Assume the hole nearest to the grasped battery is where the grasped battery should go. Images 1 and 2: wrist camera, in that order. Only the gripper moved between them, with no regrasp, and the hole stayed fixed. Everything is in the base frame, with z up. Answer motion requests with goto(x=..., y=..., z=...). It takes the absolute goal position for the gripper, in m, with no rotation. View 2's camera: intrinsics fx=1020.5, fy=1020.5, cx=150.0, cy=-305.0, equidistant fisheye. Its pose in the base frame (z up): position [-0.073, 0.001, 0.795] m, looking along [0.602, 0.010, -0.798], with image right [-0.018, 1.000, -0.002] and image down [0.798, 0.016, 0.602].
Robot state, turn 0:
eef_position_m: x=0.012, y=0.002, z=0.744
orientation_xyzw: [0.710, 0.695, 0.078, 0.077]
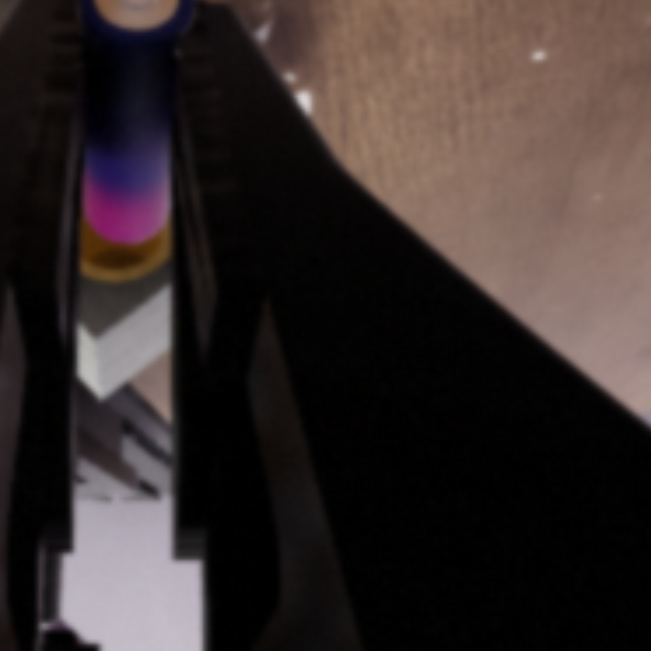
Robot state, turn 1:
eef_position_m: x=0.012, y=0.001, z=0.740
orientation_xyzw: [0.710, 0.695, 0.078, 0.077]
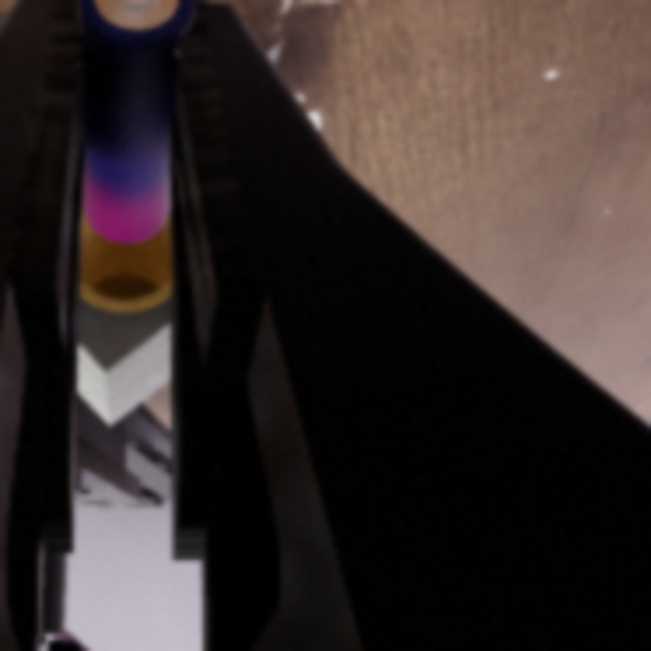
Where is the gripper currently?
x=0.012, y=0.001, z=0.740
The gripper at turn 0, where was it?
x=0.012, y=0.002, z=0.744
